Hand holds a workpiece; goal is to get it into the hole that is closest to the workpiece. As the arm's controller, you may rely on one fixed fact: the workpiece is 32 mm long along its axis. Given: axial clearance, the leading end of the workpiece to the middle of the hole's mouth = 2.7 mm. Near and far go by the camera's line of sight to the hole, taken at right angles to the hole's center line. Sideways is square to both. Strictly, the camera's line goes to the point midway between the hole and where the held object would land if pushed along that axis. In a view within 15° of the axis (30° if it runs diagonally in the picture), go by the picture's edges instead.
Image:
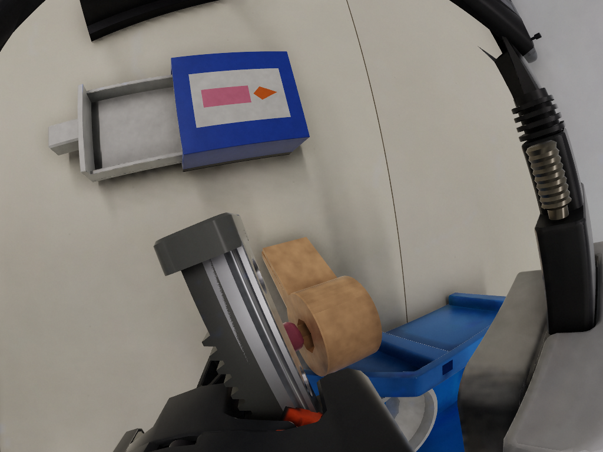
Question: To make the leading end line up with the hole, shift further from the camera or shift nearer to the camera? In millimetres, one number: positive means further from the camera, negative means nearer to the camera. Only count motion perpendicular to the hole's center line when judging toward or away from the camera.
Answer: -1.7

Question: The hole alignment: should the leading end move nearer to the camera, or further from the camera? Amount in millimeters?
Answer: Nearer, 1.7 mm

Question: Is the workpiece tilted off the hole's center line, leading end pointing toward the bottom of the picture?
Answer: No

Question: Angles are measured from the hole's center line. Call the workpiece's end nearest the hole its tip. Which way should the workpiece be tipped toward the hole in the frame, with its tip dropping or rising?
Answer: dropping

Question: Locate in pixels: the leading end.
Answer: [297, 333]

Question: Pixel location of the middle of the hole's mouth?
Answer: [305, 335]

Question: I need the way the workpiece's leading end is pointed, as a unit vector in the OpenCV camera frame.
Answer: [0.83, -0.35, 0.44]

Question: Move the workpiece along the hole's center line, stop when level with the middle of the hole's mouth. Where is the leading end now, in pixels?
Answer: [302, 331]

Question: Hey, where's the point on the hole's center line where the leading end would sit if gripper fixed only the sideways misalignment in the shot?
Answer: [299, 337]
